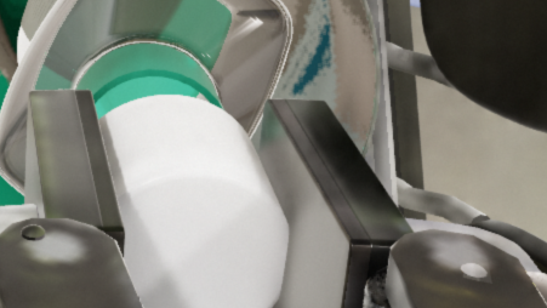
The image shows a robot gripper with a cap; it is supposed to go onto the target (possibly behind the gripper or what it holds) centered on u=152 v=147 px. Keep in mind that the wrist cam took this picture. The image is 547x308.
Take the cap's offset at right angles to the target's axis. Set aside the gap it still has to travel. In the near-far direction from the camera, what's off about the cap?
It's too far from the camera.

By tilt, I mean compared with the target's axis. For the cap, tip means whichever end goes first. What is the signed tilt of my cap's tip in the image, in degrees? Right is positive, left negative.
-3°

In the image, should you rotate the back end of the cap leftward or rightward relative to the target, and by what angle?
Leftward, 3°

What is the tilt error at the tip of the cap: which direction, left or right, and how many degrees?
Left, 3°

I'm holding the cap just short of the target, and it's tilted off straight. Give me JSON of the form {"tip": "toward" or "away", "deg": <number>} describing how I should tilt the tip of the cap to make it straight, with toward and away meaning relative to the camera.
{"tip": "away", "deg": 13}

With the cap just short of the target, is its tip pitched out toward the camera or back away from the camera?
Out toward the camera

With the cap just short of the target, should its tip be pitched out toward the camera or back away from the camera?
Back away from the camera
